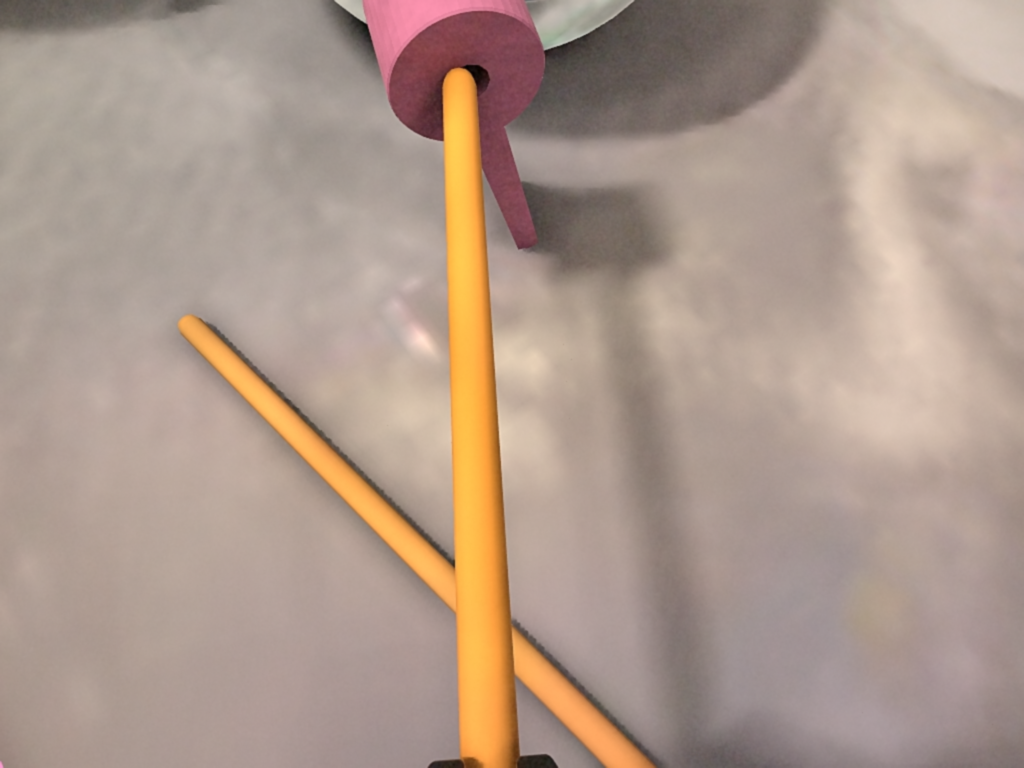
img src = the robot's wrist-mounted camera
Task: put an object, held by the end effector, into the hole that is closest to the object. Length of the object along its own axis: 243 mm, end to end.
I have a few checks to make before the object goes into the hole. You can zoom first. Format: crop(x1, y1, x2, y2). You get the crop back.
crop(360, 0, 570, 210)
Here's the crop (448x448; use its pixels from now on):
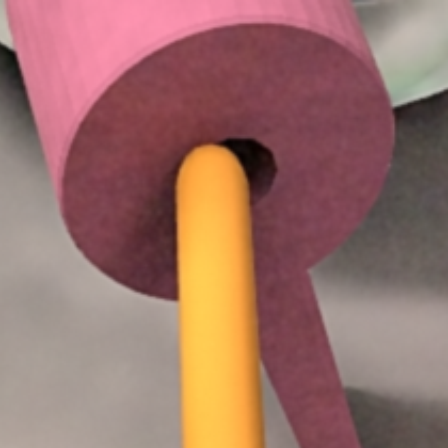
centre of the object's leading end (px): (211, 168)
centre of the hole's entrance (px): (230, 177)
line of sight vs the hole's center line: 45°
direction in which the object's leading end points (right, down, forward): [-0.07, -0.92, 0.40]
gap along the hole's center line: 0.17 cm
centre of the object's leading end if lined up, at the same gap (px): (235, 190)

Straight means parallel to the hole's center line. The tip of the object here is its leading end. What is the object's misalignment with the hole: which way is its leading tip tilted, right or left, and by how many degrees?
Right, 11 degrees

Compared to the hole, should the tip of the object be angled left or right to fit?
Left.

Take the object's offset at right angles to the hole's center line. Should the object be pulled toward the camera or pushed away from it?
pushed

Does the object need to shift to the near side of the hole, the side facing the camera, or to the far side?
far

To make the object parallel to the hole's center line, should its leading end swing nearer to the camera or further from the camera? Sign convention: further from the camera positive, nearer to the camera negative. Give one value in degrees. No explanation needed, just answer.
-5

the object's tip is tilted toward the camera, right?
no

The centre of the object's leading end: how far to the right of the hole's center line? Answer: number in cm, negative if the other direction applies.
-0.14

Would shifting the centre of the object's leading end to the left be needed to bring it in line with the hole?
no
